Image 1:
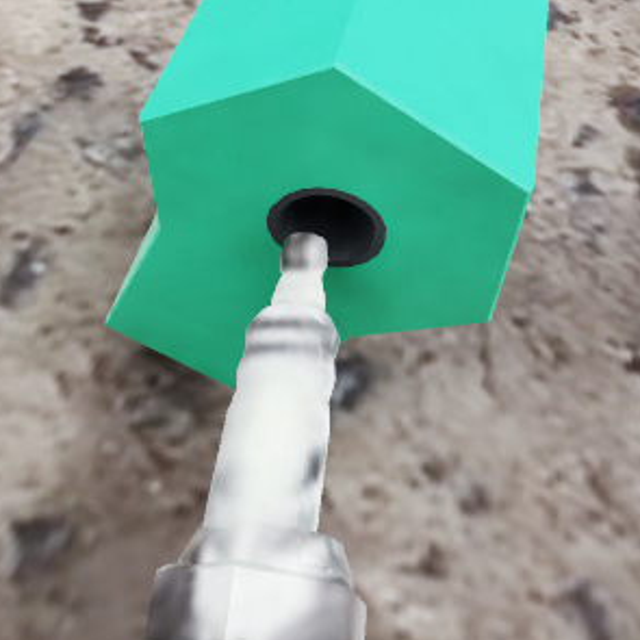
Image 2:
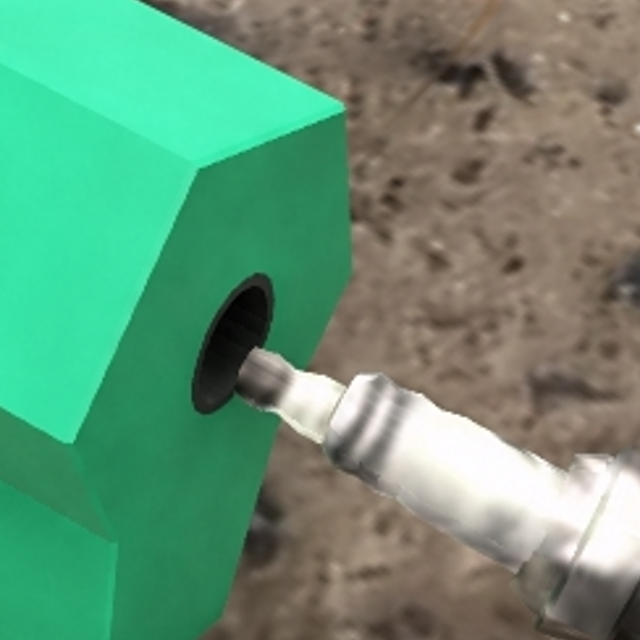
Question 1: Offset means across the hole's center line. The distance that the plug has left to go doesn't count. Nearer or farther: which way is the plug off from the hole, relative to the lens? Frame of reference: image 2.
Nearer

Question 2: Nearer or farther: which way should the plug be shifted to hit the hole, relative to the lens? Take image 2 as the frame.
Farther

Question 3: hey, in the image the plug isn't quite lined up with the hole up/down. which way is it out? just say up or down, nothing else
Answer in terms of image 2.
down

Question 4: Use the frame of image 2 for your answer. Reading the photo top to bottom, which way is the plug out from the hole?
Toward the bottom

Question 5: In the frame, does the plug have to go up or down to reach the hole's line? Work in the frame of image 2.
It has to go up in the frame.

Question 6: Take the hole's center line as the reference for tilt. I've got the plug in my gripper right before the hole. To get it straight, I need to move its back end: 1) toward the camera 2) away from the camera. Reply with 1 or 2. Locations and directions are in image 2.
1

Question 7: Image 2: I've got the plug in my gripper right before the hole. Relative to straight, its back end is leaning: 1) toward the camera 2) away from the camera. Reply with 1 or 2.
2

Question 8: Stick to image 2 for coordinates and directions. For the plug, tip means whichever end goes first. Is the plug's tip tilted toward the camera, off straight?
Yes.
